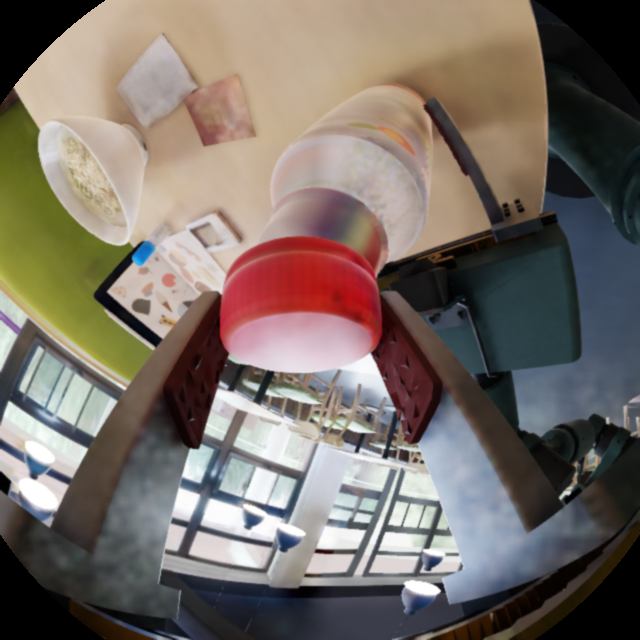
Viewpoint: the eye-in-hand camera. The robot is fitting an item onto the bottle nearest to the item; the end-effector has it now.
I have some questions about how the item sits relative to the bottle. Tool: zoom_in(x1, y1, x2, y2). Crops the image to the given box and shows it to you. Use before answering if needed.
zoom_in(200, 170, 420, 390)
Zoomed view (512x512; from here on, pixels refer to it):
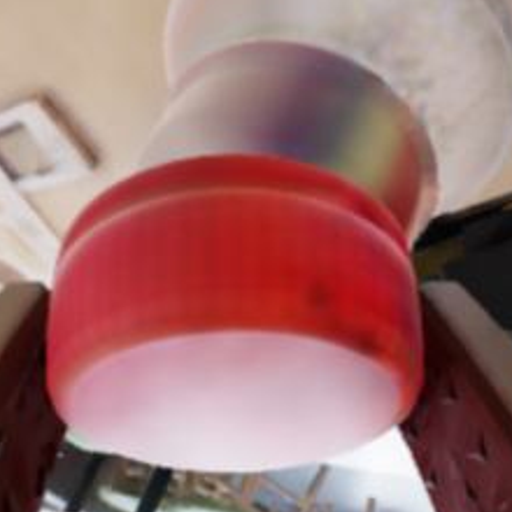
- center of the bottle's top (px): (262, 232)
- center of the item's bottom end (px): (233, 282)
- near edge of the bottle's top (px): (310, 137)
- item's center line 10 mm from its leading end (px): (234, 356)
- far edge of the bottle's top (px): (229, 299)
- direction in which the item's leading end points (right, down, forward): [-0.05, -0.87, 0.50]
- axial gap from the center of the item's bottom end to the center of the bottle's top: 8.4 mm
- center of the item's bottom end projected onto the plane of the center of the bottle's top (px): (258, 231)
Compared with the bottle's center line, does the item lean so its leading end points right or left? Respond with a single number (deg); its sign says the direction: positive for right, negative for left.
-21
